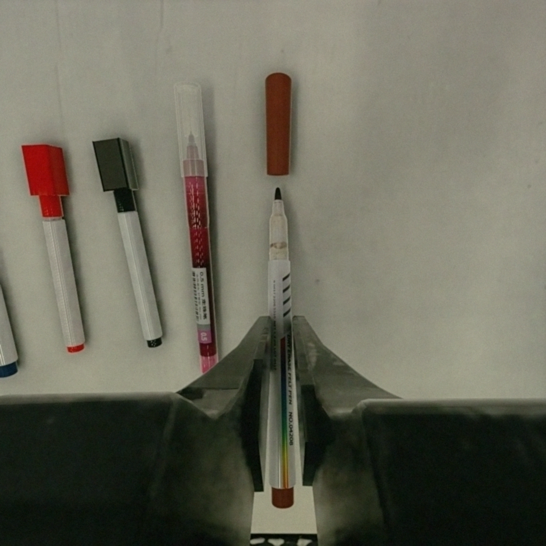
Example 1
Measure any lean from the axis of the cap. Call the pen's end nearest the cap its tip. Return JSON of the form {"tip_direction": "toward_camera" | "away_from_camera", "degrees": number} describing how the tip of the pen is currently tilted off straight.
{"tip_direction": "away_from_camera", "degrees": 24.1}
